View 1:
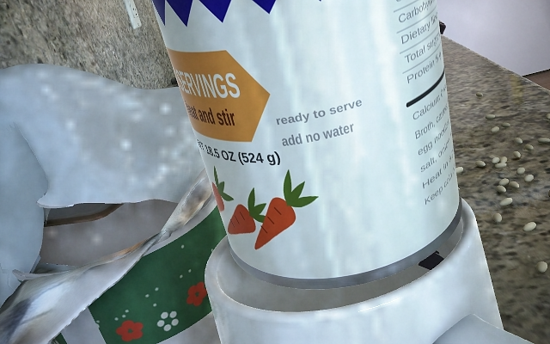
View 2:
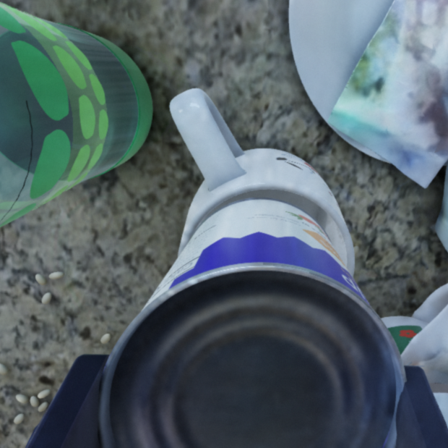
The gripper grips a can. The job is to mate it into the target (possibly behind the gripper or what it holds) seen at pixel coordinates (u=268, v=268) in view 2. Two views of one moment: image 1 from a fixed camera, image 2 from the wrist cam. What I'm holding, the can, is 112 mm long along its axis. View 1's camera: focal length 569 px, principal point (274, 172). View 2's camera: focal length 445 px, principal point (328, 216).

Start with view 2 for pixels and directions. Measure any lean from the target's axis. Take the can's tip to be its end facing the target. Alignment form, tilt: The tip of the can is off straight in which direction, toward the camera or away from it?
The tip is off straight by 6° away from the camera.
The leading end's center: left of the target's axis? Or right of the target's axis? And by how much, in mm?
Left, 3.9 mm
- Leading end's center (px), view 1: (341, 215)
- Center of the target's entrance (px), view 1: (333, 234)
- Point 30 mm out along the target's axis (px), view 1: (311, 149)
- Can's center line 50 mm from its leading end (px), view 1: (308, 68)
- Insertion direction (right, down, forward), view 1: [0.26, 0.91, 0.33]
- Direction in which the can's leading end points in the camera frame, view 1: [0.23, 0.88, 0.42]
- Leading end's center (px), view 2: (261, 273)
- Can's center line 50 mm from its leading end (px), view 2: (260, 313)
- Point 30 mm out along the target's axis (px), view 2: (270, 295)
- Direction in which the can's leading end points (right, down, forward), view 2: [-0.14, -0.18, 0.97]
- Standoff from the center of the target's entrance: 5.7 mm
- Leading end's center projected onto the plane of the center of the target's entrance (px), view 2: (260, 268)
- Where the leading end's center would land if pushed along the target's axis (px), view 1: (344, 230)
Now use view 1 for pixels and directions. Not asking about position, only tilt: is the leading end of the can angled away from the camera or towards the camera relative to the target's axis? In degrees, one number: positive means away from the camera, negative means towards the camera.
6
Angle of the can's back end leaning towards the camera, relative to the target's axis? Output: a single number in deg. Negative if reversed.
6
